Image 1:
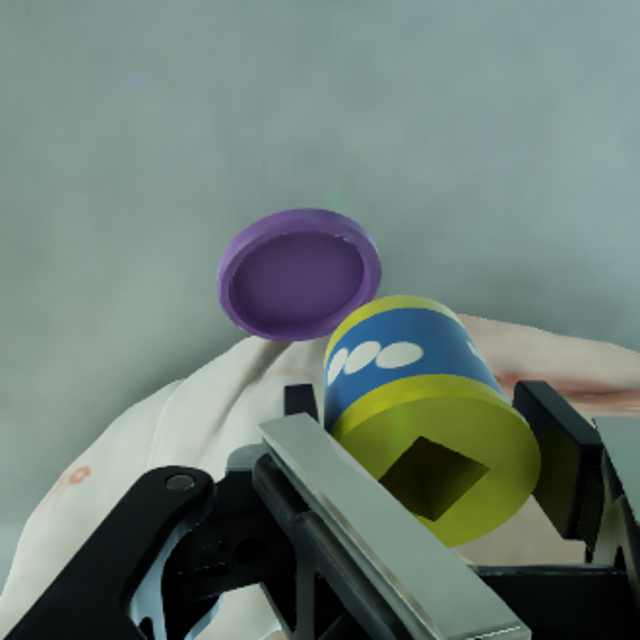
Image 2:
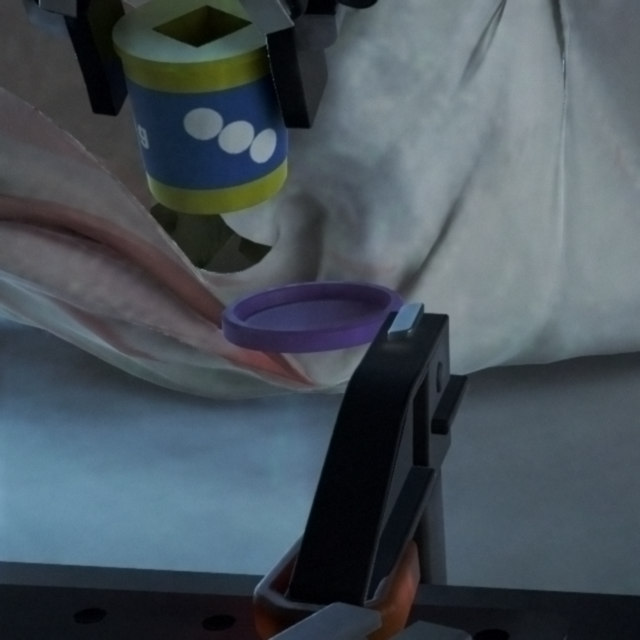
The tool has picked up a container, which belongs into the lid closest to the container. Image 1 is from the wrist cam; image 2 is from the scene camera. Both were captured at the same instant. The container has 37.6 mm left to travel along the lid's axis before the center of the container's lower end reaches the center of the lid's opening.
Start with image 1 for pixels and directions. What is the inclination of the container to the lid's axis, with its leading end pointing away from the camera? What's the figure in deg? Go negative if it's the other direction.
15
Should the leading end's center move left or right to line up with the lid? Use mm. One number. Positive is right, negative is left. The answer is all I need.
-22.8
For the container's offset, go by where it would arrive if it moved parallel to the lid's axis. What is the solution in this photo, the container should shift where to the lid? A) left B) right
A
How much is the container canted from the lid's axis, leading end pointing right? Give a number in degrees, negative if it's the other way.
1
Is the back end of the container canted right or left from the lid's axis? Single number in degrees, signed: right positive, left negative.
-1
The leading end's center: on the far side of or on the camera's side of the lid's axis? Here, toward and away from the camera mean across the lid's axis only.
camera's side
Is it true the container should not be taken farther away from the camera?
No
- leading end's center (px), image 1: [394, 354]
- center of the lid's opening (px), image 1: [299, 288]
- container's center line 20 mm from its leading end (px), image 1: [407, 400]
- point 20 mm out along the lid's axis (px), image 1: [307, 334]
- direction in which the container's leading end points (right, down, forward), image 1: [-0.01, -0.62, 0.78]
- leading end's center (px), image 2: [218, 182]
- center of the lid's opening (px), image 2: [312, 305]
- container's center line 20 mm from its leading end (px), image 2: [211, 118]
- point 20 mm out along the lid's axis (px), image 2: [306, 236]
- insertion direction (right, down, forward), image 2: [0.07, 0.96, 0.28]
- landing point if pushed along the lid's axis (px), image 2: [230, 313]
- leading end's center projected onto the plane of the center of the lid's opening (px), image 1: [370, 261]
